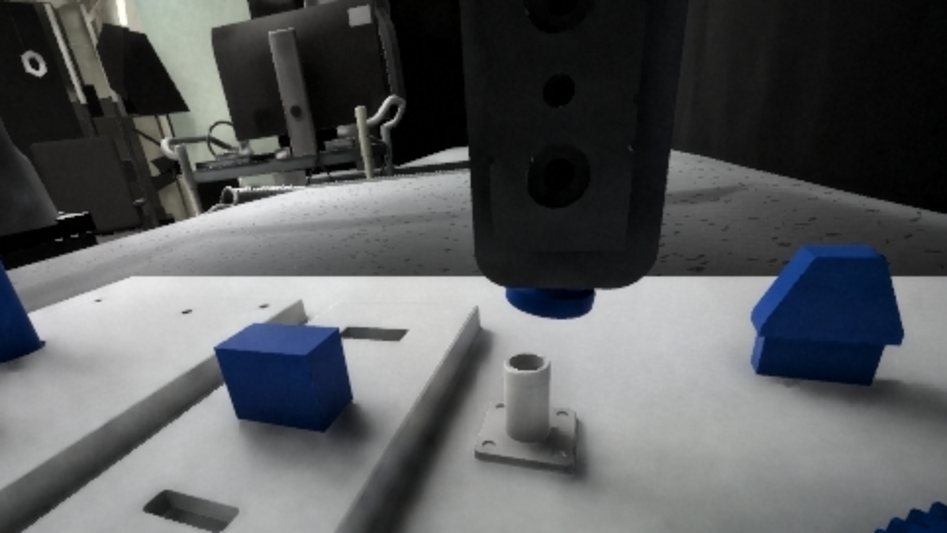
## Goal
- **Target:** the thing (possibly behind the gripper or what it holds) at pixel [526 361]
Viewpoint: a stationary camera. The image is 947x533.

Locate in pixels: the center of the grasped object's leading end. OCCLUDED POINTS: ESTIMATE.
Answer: (547, 301)
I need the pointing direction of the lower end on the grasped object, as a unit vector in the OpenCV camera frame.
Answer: [-0.03, 0.89, 0.46]
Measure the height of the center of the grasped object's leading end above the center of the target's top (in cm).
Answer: 1.25 cm
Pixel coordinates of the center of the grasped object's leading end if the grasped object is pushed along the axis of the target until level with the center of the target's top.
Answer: (546, 368)
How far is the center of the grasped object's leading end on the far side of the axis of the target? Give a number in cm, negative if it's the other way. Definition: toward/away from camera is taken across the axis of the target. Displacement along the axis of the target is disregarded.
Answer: -0.22
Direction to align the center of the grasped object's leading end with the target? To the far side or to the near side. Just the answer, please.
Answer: Far side
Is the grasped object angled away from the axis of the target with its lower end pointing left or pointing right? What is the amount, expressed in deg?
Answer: Left, 9°
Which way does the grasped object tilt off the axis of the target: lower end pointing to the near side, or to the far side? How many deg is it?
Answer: Far side, 1°
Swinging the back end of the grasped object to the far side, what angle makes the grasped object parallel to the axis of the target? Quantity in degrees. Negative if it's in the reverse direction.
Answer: +1
